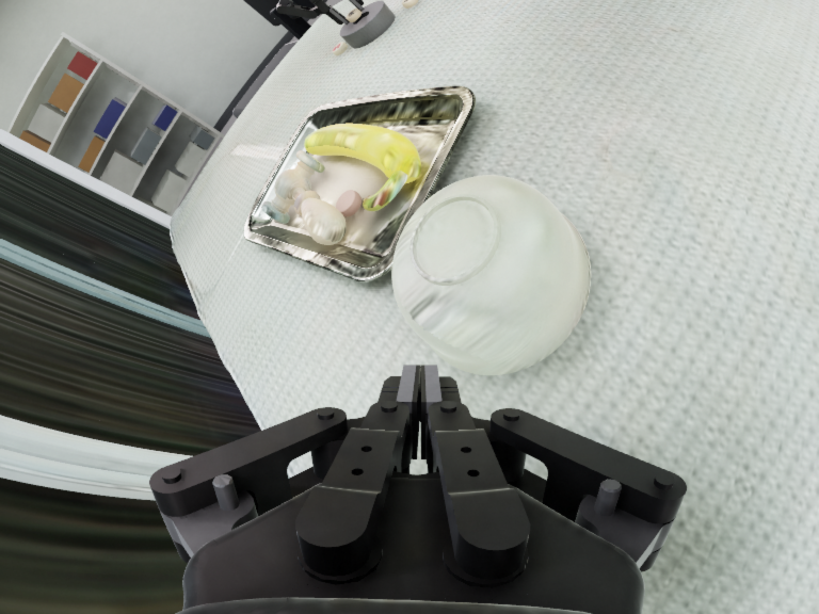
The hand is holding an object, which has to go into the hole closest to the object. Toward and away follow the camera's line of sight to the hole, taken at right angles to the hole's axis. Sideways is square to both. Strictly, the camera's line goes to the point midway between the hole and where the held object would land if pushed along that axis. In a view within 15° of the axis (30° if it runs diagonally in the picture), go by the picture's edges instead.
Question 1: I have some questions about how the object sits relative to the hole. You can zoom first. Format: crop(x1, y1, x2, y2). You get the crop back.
crop(300, 0, 410, 110)
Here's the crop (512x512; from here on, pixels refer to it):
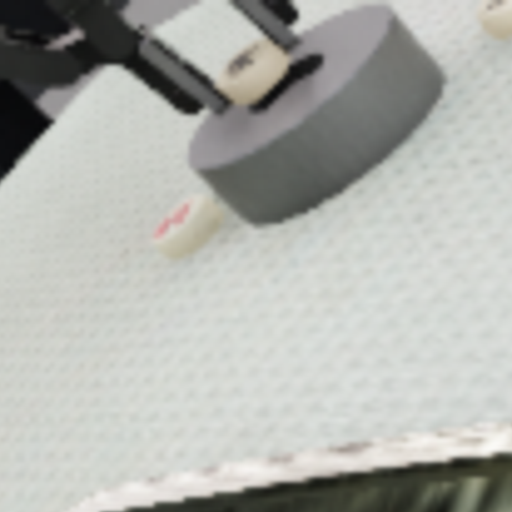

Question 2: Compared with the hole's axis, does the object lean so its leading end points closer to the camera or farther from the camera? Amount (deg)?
2.3 deg farther

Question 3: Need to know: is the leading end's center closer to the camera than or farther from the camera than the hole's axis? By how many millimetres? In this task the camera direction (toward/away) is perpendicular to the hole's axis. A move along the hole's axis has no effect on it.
Unclear from this view: somewhere between 0.0 mm and 25.0 mm farther. I'd look again from closer, or from another side.

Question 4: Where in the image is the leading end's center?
[264, 81]

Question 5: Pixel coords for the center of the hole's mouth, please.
[286, 83]

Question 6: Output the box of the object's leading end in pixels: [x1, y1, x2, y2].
[237, 55, 292, 107]

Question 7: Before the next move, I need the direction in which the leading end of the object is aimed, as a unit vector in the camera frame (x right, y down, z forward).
[0.61, 0.24, 0.76]

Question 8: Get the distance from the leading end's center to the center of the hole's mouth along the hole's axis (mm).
4.1

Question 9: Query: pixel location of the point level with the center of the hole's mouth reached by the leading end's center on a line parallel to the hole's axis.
[272, 89]
